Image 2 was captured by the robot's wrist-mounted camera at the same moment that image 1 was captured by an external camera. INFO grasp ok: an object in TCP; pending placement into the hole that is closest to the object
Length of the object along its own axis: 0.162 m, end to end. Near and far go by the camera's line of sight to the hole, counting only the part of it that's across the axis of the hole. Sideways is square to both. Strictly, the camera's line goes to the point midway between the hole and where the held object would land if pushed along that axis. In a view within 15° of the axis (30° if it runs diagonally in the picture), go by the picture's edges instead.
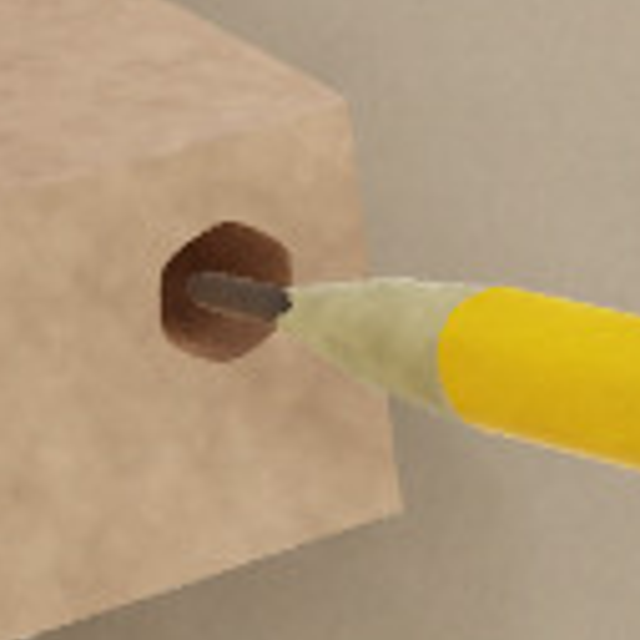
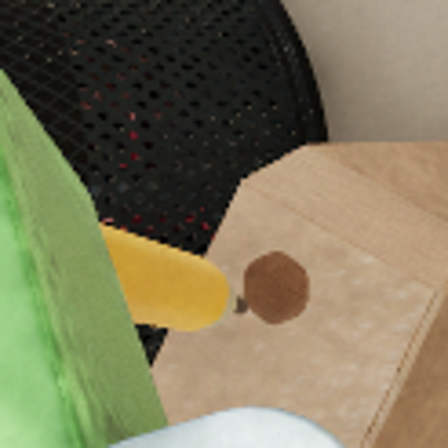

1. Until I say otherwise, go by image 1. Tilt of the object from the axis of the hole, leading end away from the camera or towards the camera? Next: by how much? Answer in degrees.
4° towards

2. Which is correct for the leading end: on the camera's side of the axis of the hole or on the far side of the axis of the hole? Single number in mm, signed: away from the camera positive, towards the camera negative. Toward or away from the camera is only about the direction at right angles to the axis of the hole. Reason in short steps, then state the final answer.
Image 1: leading end at [192, 285], hole at [226, 292]
Image 2: leading end at [242, 306], hole at [275, 287]
Let g be the gap along the axis, d the offset away from image 1's camera, and s the offset downward in image 1
s ≈ 0.7 mm
In image 1 it looks -1.7 mm out along the axis: 0.51 g + 0.86 d = -1.7
In image 2 it looks 4.2 mm out along the axis: 0.25 g - 0.88 d + 0.41 s = 4.2
Solving: g = 2.8 mm, d = -3.6 mm
Answer: -3.6

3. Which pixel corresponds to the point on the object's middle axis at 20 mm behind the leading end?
[422, 341]

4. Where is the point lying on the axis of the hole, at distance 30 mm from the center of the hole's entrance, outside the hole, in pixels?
[488, 466]

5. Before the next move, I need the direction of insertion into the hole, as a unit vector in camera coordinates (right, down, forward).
[-0.61, -0.27, 0.74]

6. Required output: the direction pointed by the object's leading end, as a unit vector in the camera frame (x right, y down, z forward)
[-0.75, -0.13, 0.65]

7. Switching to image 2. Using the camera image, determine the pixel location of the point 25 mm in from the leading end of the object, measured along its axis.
[195, 294]

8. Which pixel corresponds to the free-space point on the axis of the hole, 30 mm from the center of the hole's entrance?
[219, 337]

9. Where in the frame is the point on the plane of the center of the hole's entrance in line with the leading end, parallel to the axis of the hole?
[247, 301]

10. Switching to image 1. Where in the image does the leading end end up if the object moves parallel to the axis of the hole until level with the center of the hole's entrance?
[169, 270]
